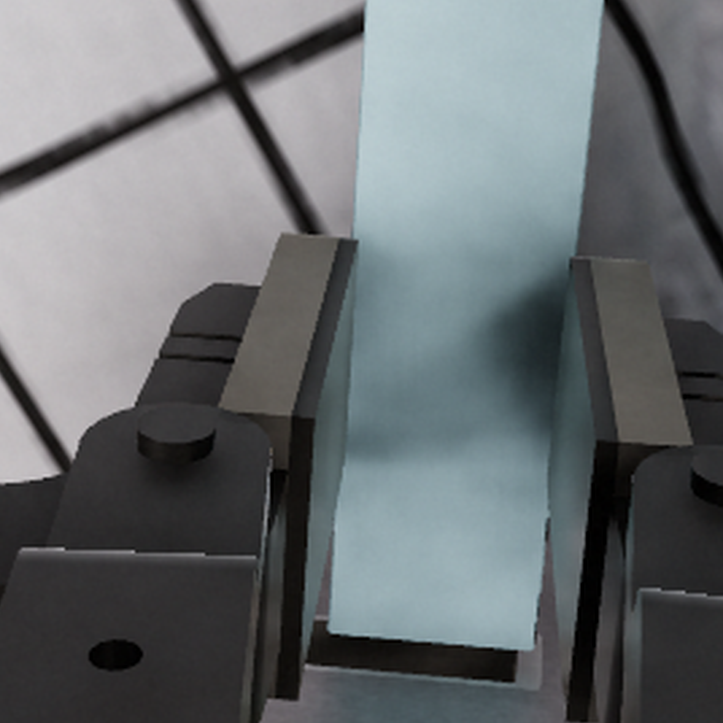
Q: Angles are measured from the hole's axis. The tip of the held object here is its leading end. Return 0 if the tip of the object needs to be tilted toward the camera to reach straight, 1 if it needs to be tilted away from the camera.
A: 0
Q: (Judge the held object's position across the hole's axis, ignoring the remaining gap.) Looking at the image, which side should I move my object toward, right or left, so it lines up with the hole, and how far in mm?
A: Left, 3.4 mm
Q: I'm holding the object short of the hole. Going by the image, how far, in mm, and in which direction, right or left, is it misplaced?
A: 3.4 mm, right
